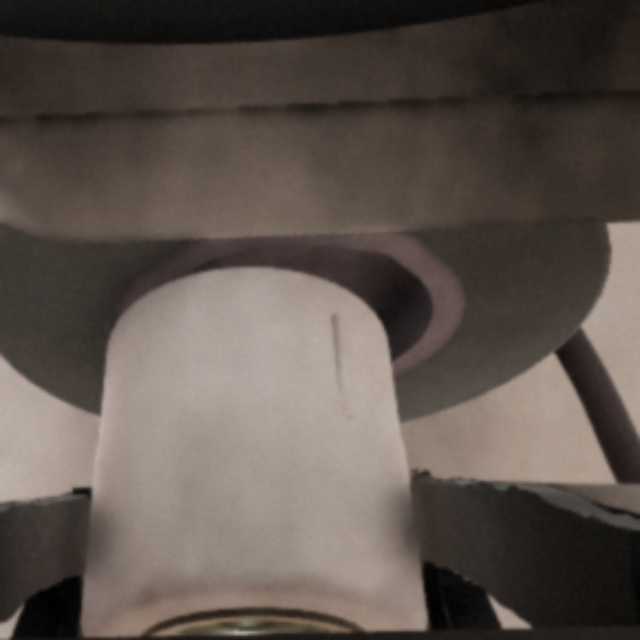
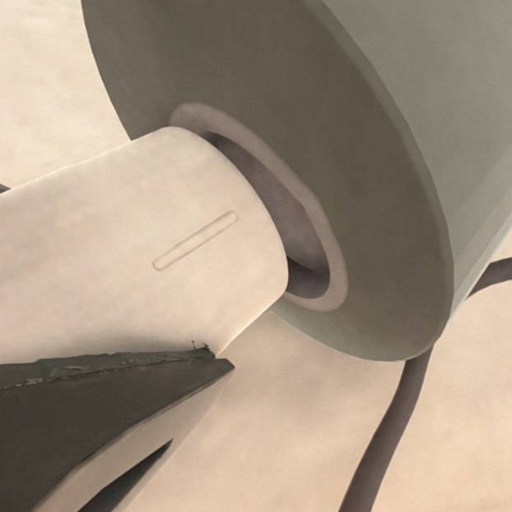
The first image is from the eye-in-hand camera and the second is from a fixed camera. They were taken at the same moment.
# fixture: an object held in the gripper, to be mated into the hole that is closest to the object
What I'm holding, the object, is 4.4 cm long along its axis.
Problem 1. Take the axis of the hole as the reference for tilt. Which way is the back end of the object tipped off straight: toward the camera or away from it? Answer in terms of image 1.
The back end is tipped toward the camera.
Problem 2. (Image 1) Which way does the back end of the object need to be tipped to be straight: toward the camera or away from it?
The back end needs to be tipped away from the camera.
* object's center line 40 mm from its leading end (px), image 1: [253, 618]
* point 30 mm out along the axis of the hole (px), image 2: [150, 322]
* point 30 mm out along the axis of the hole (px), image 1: [300, 519]
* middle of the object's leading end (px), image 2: [222, 226]
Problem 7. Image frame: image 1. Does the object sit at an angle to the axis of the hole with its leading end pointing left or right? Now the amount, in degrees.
right, 0.9 degrees
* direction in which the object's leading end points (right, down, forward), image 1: [0.00, -0.83, 0.55]
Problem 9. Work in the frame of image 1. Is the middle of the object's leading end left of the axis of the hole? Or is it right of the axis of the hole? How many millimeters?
left, 6.2 mm
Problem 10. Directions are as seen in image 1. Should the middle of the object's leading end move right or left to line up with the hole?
right
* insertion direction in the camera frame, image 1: [-0.03, -0.89, 0.45]
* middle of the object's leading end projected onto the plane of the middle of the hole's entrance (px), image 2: [236, 215]
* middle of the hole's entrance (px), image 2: [255, 230]
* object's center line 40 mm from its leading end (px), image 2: [43, 345]
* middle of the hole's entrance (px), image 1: [286, 327]
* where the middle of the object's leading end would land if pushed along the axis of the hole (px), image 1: [246, 329]
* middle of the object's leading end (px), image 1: [247, 354]
